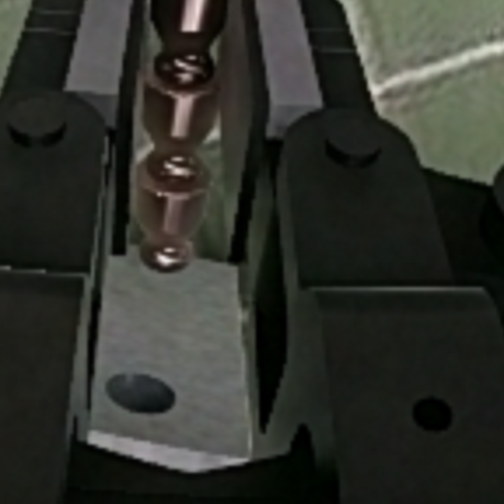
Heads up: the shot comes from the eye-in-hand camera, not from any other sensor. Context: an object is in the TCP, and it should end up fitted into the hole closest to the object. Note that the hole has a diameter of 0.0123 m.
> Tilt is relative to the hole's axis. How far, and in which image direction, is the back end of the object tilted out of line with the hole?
7° to the left
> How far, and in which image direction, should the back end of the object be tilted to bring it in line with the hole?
7° to the right
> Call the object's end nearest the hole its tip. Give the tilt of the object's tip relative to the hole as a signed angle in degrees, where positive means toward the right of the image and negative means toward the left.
+7°
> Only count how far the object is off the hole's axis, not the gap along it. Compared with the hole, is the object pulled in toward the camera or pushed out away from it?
Pulled in
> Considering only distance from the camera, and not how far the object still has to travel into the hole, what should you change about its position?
Move it farther from the camera
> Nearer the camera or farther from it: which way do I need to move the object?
Farther from it.
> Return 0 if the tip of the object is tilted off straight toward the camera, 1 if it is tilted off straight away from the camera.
1
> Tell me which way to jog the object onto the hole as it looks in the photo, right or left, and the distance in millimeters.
Right, 1.7 millimeters
